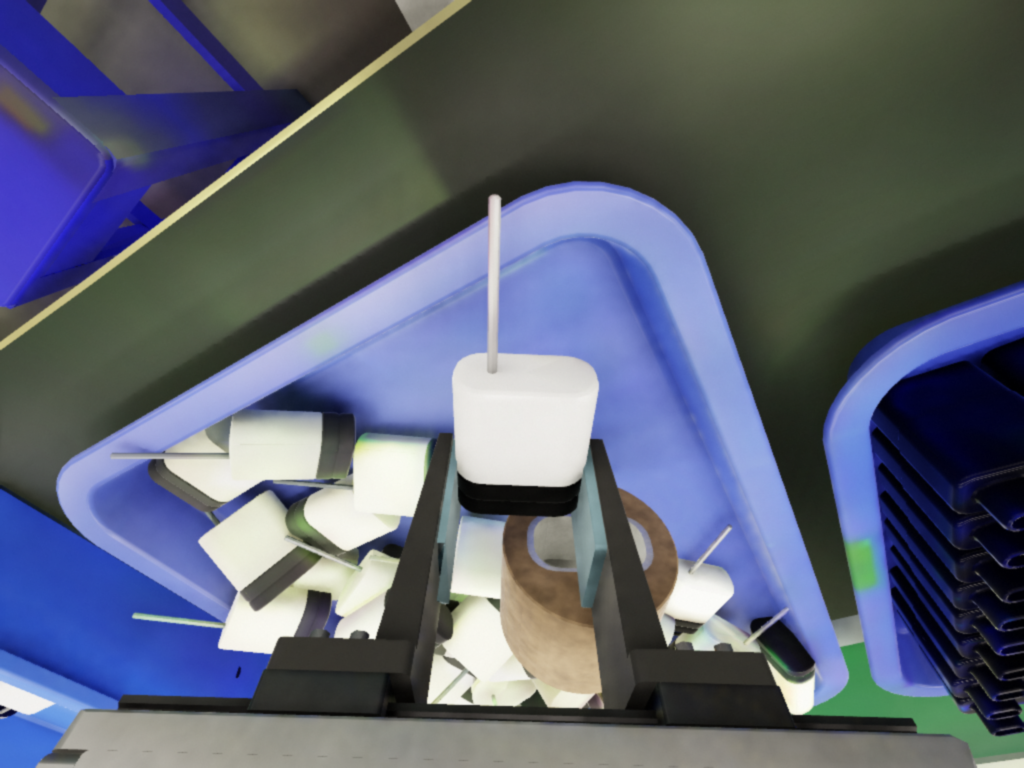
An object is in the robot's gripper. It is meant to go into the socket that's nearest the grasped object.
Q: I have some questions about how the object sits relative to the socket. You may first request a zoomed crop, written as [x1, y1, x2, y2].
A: [160, 180, 730, 750]
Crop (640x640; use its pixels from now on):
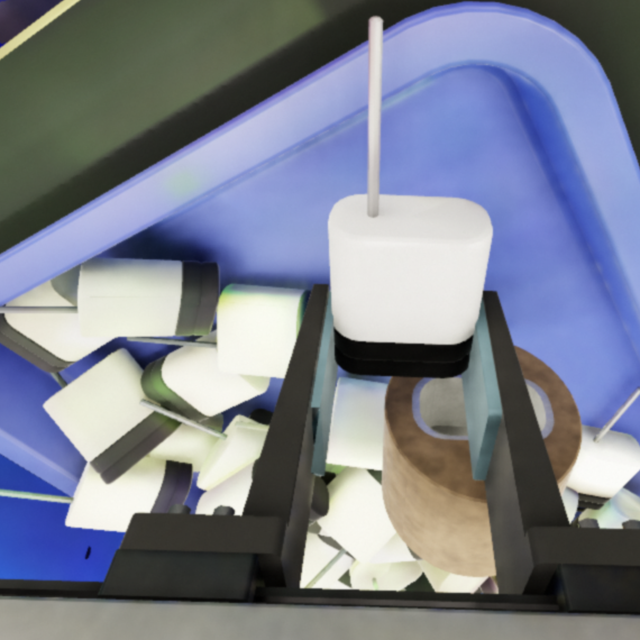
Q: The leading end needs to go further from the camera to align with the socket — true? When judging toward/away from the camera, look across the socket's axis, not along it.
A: Yes
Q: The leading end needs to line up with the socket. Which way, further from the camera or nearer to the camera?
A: Further
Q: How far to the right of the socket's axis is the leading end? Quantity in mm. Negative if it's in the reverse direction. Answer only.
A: -26.3
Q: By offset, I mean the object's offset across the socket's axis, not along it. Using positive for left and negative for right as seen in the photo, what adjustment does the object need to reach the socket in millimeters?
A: -26.3 mm
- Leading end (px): (402, 349)
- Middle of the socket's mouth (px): (482, 406)
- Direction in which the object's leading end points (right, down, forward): [-0.04, 0.82, 0.57]
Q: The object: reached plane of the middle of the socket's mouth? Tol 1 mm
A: No
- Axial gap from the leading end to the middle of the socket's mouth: 27.6 mm
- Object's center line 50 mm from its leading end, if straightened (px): (411, 204)
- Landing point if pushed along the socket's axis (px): (398, 409)
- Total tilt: 0.1°
